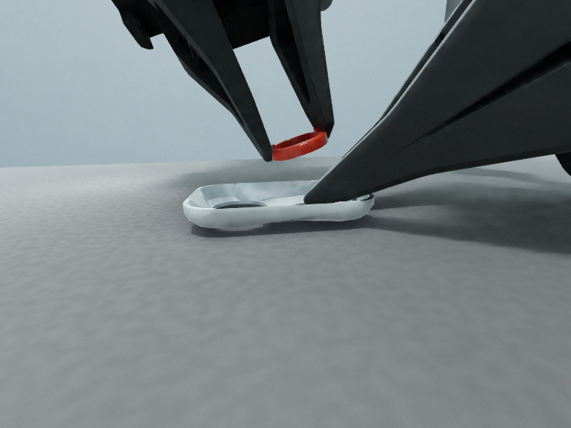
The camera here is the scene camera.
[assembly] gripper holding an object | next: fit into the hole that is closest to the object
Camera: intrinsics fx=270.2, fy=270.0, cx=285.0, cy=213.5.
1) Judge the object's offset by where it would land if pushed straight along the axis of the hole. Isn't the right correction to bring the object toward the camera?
Yes
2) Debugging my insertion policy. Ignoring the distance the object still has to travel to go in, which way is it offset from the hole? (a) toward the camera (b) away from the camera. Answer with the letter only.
b
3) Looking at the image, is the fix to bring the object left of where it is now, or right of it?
The fix is to bring it left.
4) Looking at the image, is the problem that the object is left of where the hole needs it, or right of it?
It's right of it.
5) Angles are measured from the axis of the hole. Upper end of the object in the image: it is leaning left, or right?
left
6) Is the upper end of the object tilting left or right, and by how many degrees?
Left, 18 degrees
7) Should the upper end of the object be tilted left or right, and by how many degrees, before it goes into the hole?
Right, 18 degrees
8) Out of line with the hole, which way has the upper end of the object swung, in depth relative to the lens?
Toward the lens
